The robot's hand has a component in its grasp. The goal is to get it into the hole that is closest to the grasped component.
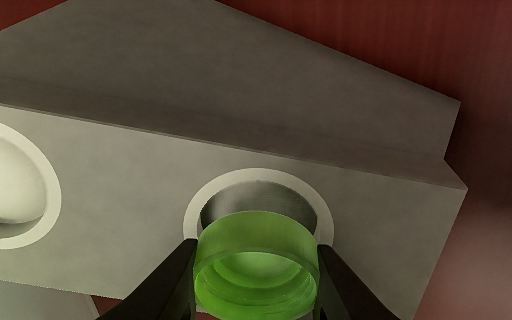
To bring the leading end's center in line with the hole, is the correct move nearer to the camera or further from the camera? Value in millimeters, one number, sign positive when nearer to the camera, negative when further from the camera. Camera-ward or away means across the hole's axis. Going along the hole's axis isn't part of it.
2
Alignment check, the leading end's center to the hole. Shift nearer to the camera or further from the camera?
Nearer
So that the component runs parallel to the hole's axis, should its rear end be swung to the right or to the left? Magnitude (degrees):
0°
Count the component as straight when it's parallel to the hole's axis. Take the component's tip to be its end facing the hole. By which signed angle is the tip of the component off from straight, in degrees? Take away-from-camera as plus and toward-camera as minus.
-15°
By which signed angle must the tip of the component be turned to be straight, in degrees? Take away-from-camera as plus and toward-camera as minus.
+15°
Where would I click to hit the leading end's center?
x=257, y=248
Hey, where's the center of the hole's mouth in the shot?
x=258, y=233
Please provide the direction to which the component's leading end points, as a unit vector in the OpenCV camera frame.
[0.02, -0.62, 0.78]
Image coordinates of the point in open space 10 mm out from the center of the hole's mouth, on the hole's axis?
x=257, y=256
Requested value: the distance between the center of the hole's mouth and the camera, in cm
12.3 cm
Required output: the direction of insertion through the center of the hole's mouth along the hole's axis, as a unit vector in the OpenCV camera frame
[0.02, -0.41, 0.91]
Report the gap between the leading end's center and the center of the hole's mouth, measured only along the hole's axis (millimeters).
4 mm
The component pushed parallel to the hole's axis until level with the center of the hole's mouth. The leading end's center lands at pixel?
x=257, y=239
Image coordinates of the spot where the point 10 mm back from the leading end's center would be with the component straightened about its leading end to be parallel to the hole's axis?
x=256, y=273
